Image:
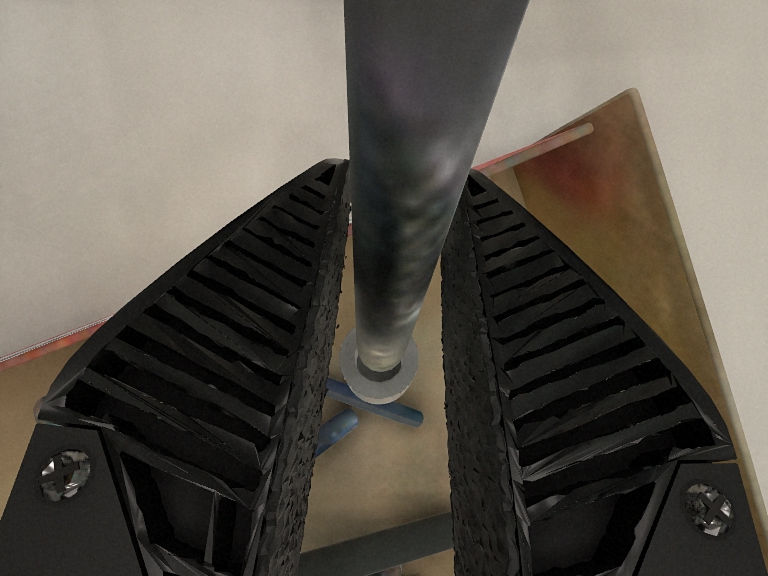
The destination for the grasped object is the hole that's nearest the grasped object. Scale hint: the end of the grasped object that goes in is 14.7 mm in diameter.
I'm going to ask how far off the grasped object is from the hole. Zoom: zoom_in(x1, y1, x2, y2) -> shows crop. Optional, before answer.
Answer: zoom_in(300, 280, 430, 410)
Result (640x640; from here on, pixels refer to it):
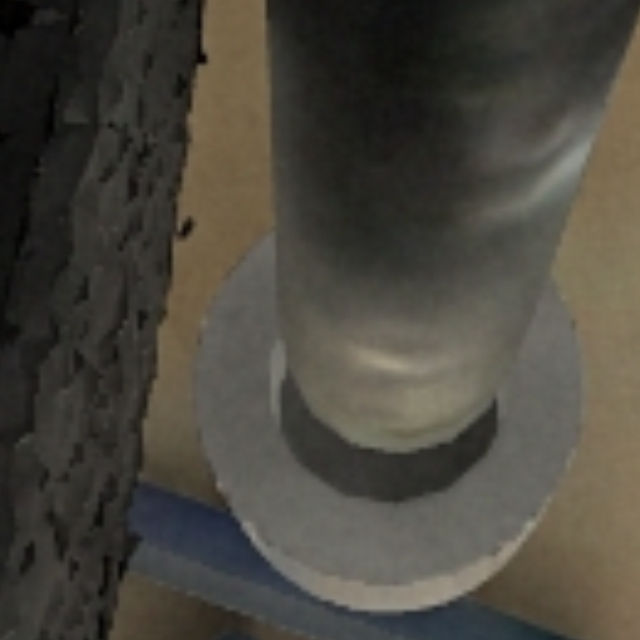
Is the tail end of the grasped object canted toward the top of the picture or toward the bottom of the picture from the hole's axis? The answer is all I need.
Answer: Up
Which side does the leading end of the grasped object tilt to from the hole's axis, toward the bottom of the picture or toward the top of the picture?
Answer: Down
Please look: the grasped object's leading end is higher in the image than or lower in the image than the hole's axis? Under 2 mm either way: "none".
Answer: none
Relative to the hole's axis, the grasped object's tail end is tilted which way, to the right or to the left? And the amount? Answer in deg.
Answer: Right, 2 deg
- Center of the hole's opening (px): (389, 380)
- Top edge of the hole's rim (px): (389, 261)
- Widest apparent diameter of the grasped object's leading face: 220 px
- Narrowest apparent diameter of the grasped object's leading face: 209 px
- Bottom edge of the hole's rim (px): (388, 504)
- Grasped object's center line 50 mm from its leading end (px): (448, 7)
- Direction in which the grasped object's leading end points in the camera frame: [-0.05, 0.40, 0.91]
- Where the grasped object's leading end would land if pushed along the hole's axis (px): (395, 375)
